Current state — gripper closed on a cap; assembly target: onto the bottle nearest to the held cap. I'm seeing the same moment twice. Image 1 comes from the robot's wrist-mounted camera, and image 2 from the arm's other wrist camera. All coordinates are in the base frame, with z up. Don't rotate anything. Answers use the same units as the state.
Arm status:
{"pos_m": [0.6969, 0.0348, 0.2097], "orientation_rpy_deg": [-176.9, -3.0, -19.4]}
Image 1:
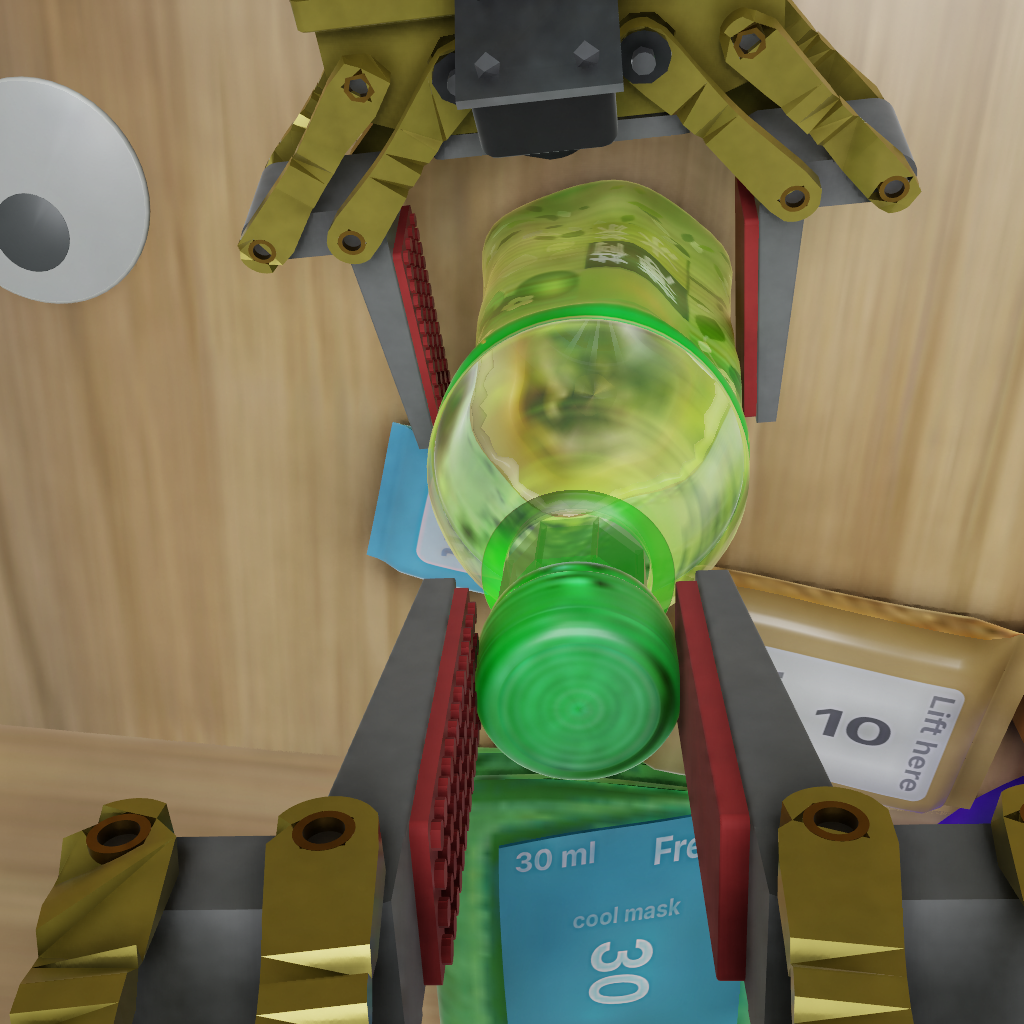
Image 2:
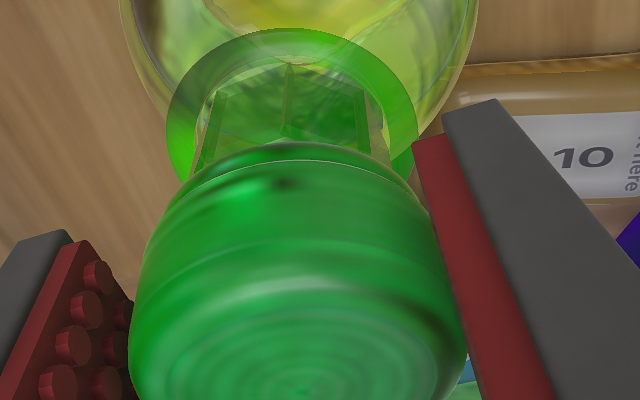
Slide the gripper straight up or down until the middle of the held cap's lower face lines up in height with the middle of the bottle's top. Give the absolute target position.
[0.6969, 0.0348, 0.2050]

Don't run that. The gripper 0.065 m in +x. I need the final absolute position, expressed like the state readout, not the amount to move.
[0.7619, 0.0348, 0.2097]
